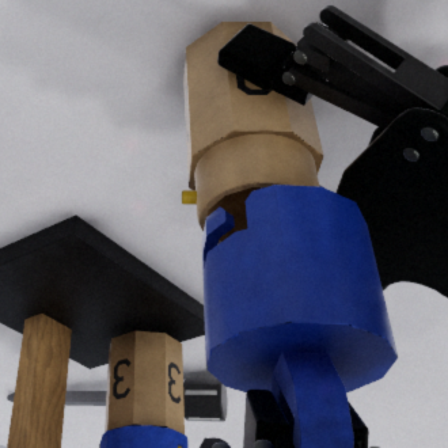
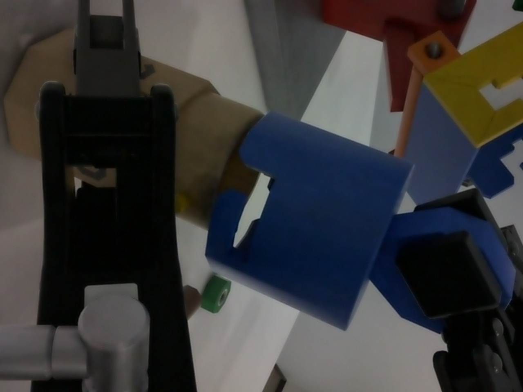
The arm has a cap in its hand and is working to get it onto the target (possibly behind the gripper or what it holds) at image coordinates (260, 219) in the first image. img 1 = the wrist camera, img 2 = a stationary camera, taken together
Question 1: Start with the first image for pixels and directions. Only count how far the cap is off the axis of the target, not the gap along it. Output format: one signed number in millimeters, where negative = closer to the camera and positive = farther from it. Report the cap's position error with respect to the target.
1.5
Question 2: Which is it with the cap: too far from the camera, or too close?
Too far from the camera, 1.5 mm.
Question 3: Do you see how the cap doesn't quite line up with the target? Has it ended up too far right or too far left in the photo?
It's ended up too far right.
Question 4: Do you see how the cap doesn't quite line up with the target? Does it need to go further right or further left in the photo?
It needs to go further left.
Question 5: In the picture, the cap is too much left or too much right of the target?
Too much right
